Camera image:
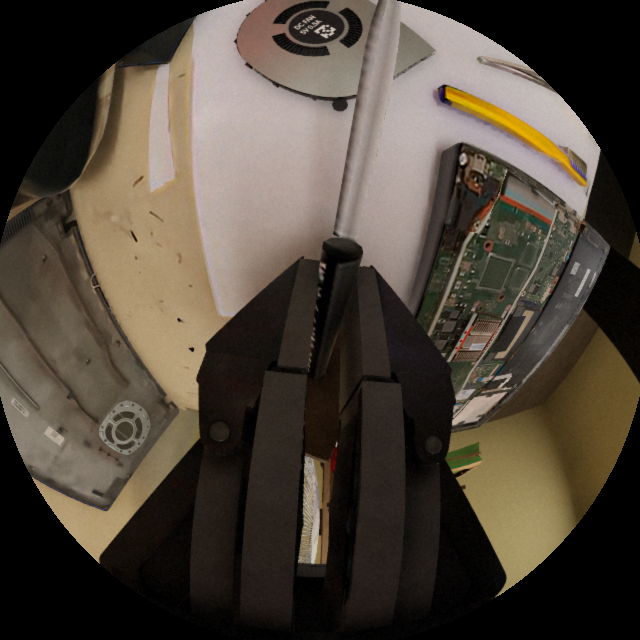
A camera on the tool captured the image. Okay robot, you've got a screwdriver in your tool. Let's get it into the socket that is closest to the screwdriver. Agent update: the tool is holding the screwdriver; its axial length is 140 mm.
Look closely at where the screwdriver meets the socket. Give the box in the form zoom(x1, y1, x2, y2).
zoom(260, 320, 360, 420)
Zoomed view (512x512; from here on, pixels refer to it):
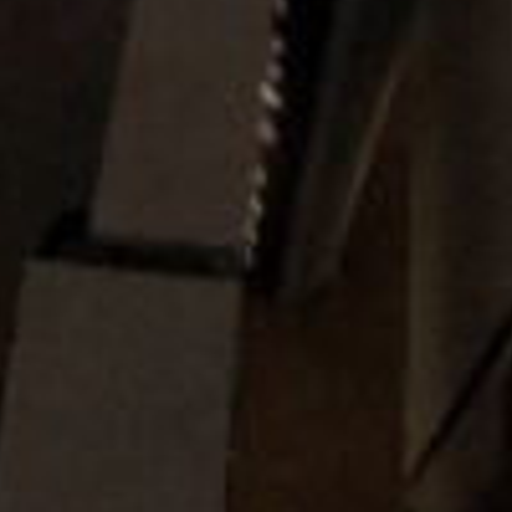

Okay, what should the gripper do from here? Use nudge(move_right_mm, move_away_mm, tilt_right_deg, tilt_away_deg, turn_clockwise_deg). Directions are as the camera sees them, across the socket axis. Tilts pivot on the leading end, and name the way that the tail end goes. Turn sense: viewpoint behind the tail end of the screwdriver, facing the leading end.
nudge(0.3, 0.4, -1, -2, 0)
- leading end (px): x=283, y=252
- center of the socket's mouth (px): x=285, y=252
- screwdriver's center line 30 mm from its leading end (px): x=321, y=77
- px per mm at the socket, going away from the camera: 9.2
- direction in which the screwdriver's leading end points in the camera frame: [-0.11, 0.62, 0.78]
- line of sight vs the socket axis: 25°
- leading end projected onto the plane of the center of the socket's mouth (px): x=282, y=255
